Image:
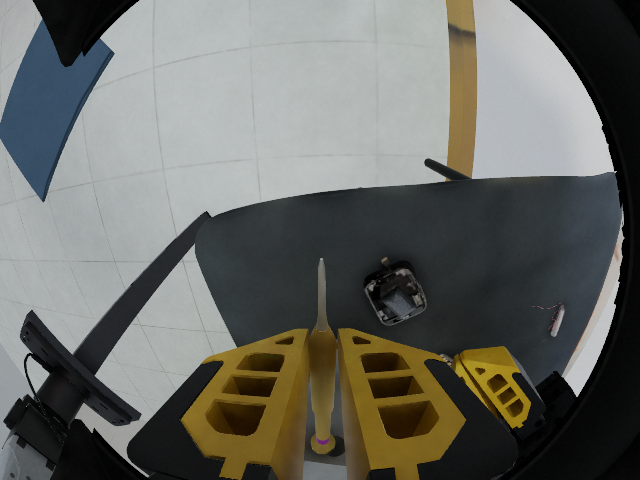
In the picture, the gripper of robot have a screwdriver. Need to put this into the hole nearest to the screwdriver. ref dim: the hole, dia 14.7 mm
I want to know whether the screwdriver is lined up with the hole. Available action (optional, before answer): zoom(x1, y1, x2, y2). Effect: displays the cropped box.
zoom(270, 380, 370, 480)
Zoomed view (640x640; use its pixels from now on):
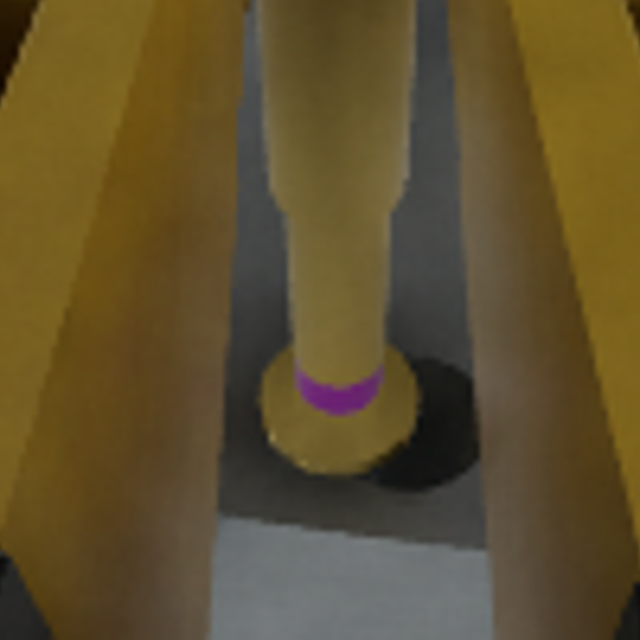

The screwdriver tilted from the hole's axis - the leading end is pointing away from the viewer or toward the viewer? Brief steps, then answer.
If it were straight, the screwdriver would be seen about 24° from end-on
It's seen about 21° from end-on
Its tail end leans 24 - 21 = 3° toward the viewer, so its leading end points away from the viewer
Answer: Away

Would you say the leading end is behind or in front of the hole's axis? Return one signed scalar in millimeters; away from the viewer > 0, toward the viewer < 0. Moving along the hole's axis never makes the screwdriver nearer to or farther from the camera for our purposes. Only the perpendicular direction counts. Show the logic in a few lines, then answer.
Leading end at (339, 411), hole at (409, 422)
Gap along the axis ≈ 3.5 mm
Pushed straight in, it lands at (339, 425)
Its miss has a component of 4.4 px toward the viewer
Scale that way ≈ 9.23 px/mm
Offset = 4.4 / 9.23 = 0.5 mm
Answer: -0.5

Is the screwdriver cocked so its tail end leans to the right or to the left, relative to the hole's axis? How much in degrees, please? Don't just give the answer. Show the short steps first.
Leading end at (339, 411)
50 mm back along its center line: (337, 168)
If it were straight, that would be at (336, 135)
The difference has a component of 2.9 px to the right
At about 14.5 px/mm, that's 2.9 / 14.5 = 0.2 mm
Its tail end leans asin(0.2 / 50) = 0° that way
Answer: 0°

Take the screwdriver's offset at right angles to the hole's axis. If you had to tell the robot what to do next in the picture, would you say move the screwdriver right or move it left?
I'd say move it right.

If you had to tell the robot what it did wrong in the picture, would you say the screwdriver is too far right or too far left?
I'd say it's too far left.

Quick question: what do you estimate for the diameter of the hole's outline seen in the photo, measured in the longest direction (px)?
164 px

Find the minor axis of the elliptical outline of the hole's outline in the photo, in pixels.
136 px

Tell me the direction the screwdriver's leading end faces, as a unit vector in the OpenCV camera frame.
[0.01, 0.88, 0.47]

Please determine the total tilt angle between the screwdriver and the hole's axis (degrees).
3°
